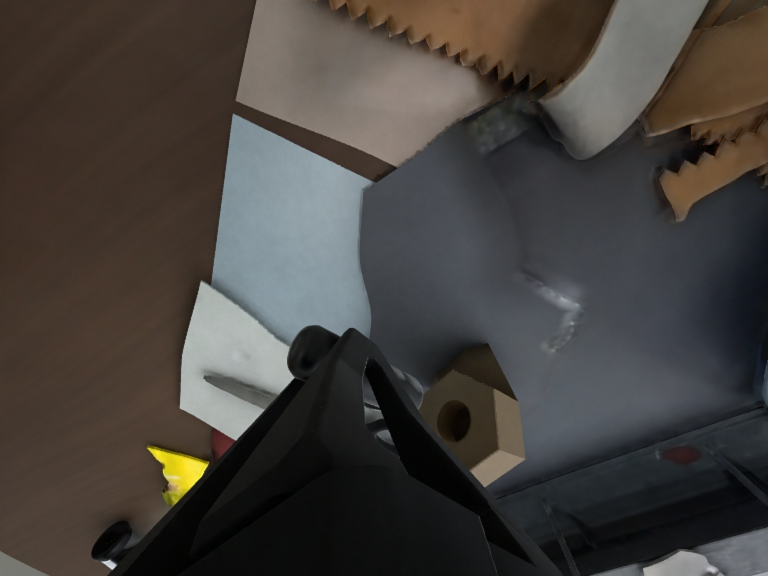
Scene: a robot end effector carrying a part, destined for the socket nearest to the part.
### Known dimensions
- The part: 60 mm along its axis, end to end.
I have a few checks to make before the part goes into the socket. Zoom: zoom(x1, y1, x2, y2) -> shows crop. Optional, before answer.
zoom(310, 330, 490, 510)
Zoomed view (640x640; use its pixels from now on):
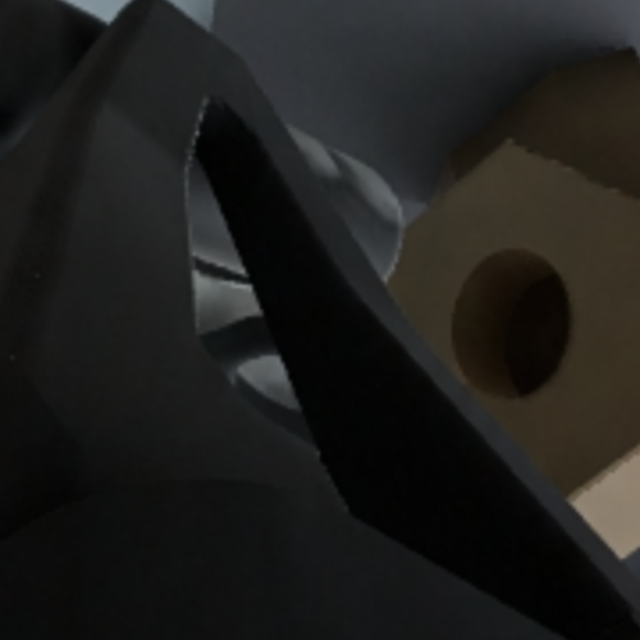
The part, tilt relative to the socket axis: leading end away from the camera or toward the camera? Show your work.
Leading end at (359, 243)
50 mm back along its center line: (44, 104)
If it were straight, that would be at (24, 106)
The difference has a component of 16.7 px toward the camera
At about 5.44 px/mm, that's 16.7 / 5.44 = 3.1 mm
Its back end leans asin(3.1 / 50) = 4° that way, so its leading end points away from the camera
Answer: away
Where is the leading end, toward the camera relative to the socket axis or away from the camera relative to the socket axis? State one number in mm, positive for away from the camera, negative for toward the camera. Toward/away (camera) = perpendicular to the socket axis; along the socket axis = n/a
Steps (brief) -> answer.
Leading end at (359, 243), socket at (508, 321)
Gap along the axis ≈ 30.3 mm
Pushed straight in, it lands at (502, 301)
Its miss has a component of 11.8 px away from the camera
Scale that way ≈ 6.41 px/mm
Offset = 11.8 / 6.41 = 1.8 mm
Answer: 1.8
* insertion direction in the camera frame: [0.69, 0.45, 0.57]
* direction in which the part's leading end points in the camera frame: [0.64, 0.47, 0.61]
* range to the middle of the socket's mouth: 16.8 cm
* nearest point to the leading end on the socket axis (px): (364, 265)
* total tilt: 4°
